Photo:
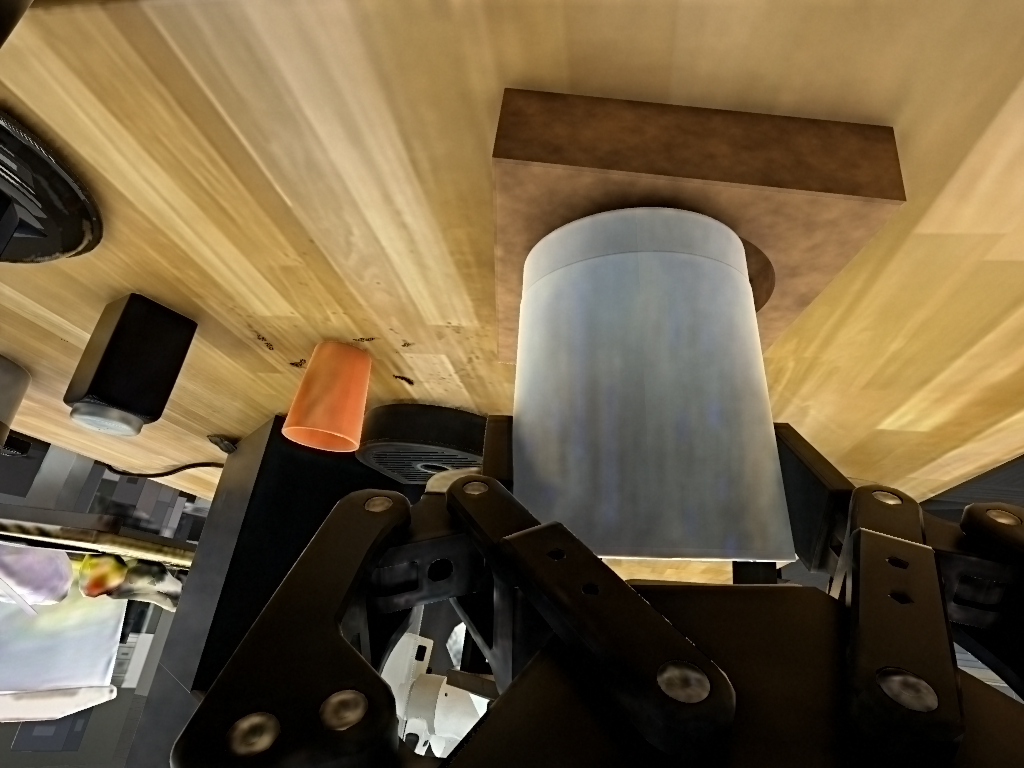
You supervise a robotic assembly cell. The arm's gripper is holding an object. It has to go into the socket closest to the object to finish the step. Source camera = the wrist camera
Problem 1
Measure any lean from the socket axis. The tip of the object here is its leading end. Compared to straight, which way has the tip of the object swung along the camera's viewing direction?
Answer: Toward the camera

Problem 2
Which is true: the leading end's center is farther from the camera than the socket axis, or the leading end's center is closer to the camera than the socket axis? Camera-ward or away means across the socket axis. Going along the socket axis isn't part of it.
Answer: closer

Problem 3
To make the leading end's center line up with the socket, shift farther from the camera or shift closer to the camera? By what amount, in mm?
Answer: farther, 21.2 mm

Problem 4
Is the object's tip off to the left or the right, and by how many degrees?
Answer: The left, 5°

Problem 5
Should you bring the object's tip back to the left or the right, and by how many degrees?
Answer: The right, 5°
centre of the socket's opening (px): (662, 291)
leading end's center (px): (630, 266)
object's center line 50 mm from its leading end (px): (636, 430)
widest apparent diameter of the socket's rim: 215 px
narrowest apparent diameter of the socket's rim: 117 px
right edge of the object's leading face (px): (742, 258)
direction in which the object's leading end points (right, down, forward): [0.02, -0.96, 0.29]
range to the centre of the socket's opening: 20.0 cm
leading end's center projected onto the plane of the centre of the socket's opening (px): (630, 252)
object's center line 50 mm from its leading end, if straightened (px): (621, 423)
